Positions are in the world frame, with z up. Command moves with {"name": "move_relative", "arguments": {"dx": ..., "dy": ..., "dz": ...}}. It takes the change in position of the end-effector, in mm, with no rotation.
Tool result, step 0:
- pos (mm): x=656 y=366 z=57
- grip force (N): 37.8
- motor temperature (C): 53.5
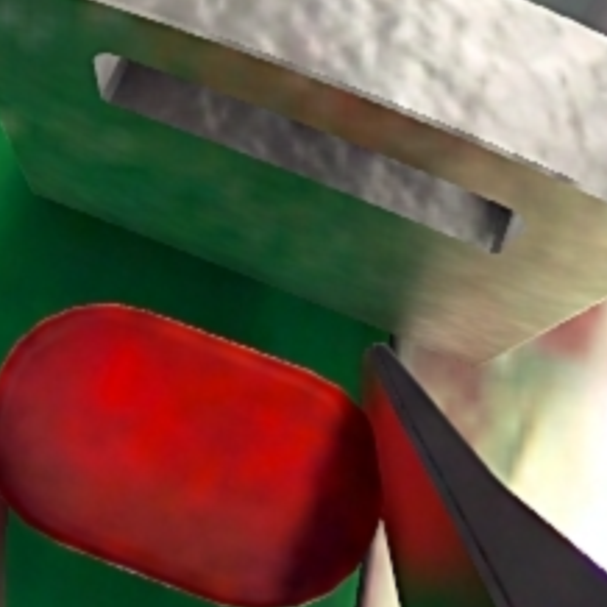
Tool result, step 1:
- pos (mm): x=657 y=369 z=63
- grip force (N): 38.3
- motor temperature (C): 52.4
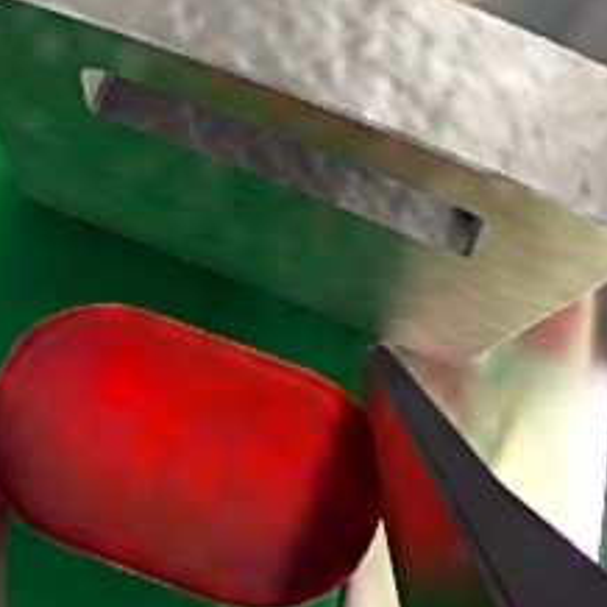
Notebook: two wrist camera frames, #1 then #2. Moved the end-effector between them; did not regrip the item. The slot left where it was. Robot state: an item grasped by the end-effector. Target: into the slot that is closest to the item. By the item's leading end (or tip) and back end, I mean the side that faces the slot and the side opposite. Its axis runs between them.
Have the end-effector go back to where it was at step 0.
{"name": "move_relative", "arguments": {"dx": -1, "dy": -3, "dz": -6}}
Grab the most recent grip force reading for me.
38.3 N
